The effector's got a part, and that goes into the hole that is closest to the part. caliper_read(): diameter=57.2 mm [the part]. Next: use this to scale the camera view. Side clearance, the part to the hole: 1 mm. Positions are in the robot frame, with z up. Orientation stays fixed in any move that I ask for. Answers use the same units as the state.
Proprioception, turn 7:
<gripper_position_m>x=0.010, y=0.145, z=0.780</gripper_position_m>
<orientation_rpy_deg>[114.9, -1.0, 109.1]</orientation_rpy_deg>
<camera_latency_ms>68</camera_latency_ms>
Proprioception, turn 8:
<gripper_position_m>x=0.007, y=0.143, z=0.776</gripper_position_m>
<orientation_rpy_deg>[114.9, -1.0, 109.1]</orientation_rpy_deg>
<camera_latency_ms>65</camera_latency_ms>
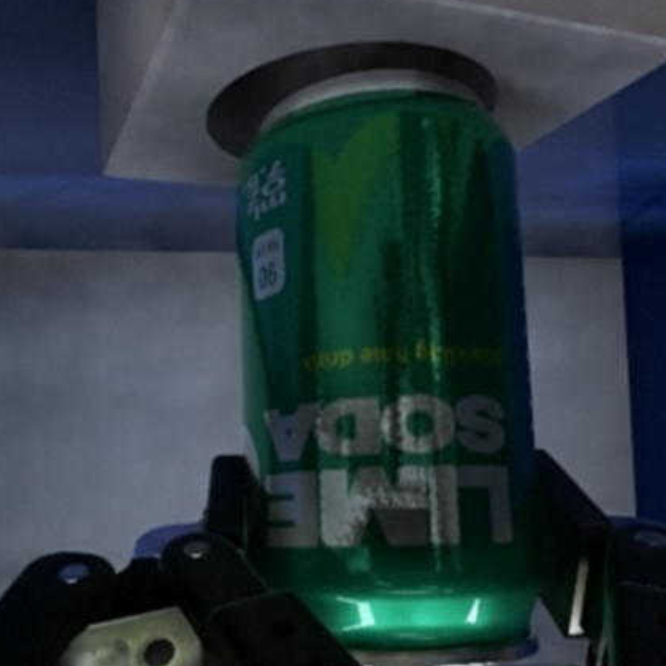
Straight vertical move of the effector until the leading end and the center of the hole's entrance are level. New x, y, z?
x=0.007, y=0.143, z=0.774
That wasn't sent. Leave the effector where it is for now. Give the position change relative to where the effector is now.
x=0.000, y=0.000, z=0.000
